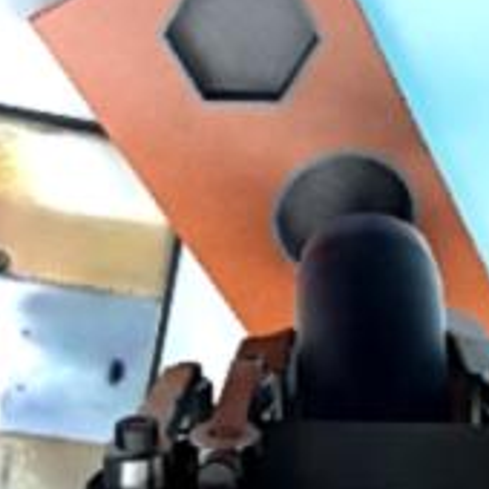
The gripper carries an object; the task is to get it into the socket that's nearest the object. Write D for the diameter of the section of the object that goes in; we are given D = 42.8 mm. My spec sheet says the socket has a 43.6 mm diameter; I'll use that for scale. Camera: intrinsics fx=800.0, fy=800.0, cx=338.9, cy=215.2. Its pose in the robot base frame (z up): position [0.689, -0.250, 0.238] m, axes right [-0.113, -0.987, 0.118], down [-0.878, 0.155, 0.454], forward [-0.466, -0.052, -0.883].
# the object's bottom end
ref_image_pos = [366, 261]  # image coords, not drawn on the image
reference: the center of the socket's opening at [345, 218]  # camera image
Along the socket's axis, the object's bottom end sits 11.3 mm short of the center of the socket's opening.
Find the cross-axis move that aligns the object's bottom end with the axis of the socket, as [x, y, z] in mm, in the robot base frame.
[10.0, 4.1, 0.0]

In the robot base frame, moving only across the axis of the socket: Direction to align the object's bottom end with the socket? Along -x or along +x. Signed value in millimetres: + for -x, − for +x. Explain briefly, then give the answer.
Move right ≈ -2.7 mm, along [0.14, -0.99, 0.00]
Move farther from the camera ≈ -10.5 mm, along [-0.99, -0.14, 0.00]
x: -2.7 × 0.14 + -10.5 × -0.99 = 10.0 mm
=> -10.0

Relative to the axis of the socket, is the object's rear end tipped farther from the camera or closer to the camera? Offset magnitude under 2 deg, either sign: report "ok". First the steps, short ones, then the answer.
If it were straight, the object would be seen about 32° from end-on
It's seen about 41° from end-on
Its rear end leans 41 - 32 = 9° farther from the camera, so its leading end points closer to the camera
=> Farther

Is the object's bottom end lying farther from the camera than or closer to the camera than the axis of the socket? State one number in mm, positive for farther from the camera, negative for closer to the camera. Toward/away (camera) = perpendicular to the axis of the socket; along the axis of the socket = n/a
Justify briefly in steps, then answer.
Leading end at [366, 261], socket at [345, 218]
Gap along the axis ≈ 11.3 mm
Pushed straight in, it lands at [361, 243]
Its miss has a component of 28.4 px farther from the camera
Scale that way ≈ 2.71 px/mm
Offset = 28.4 / 2.71 = 10.5 mm
=> 10.5

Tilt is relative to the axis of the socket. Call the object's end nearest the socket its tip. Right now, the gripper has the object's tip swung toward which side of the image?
Right

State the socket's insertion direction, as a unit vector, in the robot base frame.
[0.00, 0.00, -1.00]

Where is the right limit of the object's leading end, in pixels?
[430, 250]

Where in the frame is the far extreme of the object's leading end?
[380, 306]

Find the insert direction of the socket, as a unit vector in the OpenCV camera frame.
[-0.12, -0.45, 0.88]

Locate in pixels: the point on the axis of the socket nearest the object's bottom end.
[350, 235]
